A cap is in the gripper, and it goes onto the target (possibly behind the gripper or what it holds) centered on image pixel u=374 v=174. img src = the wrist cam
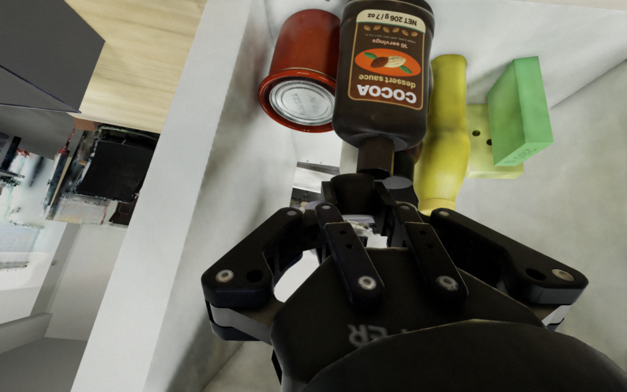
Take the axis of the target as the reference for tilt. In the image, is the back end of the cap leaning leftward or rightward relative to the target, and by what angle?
Rightward, 7°

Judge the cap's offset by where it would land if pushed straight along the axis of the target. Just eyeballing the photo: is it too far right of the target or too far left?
It's too far left.

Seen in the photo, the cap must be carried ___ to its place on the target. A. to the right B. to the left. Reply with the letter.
A

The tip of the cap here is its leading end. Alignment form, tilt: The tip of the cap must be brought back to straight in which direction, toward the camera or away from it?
The tip must be brought back 5° away from the camera.

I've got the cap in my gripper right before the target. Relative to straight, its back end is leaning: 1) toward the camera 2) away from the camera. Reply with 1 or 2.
2

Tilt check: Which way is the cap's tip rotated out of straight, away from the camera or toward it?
The tip is rotated 5° toward the camera.
